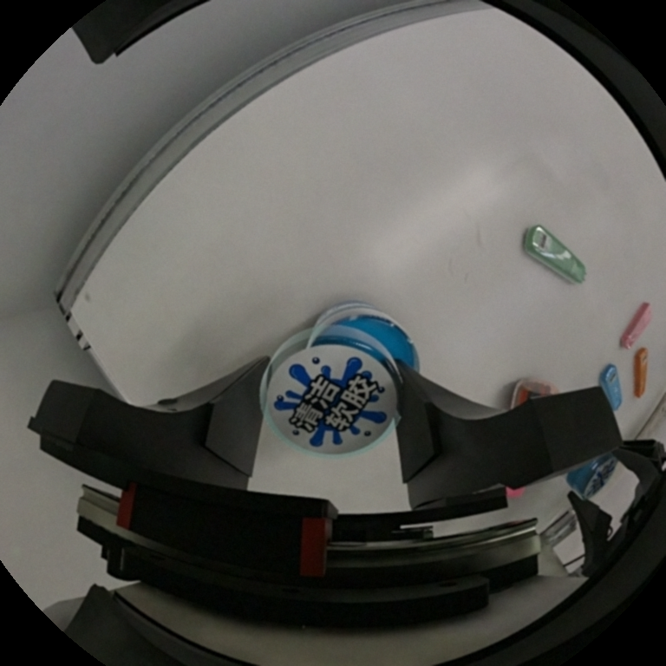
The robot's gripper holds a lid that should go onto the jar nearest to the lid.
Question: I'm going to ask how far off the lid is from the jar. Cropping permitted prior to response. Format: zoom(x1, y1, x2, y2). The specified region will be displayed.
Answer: zoom(160, 260, 440, 540)
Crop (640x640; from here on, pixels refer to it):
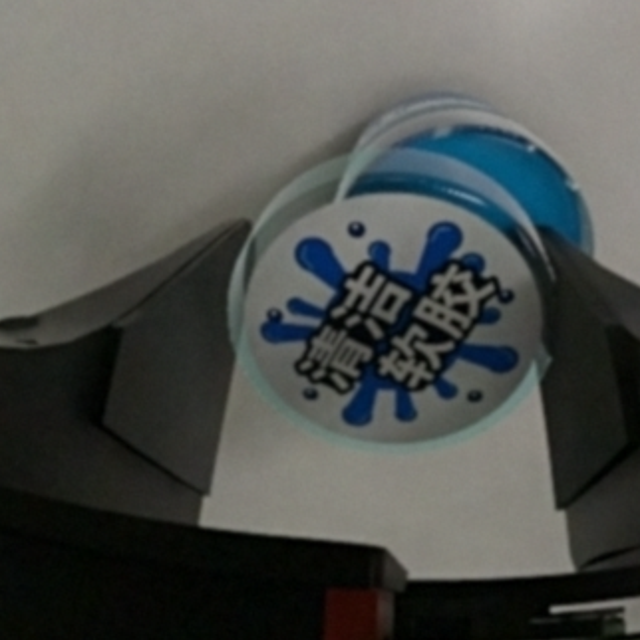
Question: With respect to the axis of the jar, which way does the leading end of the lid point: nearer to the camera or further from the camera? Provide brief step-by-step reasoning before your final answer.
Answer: Leading end at [394, 294]
10 mm back along its center line: [393, 318]
If it were straight, that would be at [394, 315]
The difference has a component of 3.6 px further from the camera
At about 4.45 px/mm, that's 3.6 / 4.45 = 0.8 mm
Its back end leans asin(0.8 / 10) = 5° that way, so its leading end points nearer to the camera
Final answer: Nearer
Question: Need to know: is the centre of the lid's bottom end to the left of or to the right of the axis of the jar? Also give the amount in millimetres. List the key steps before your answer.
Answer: Leading end at [394, 294], jar at [465, 261]
Gap along the axis ≈ 12.1 mm
Pushed straight on, it lands at [394, 273]
Its miss has a component of 72.0 px to the left
Scale that way ≈ 4.32 px/mm
Offset = 72.0 / 4.32 = 16.7 mm
Final answer: Left, 16.7 mm
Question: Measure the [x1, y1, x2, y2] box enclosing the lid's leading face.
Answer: [244, 147, 545, 412]
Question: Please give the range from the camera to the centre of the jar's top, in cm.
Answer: 14.8 cm
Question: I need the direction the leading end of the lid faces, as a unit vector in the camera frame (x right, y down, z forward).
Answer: [0.02, -0.30, 0.95]
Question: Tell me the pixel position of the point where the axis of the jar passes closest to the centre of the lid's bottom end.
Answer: [471, 281]
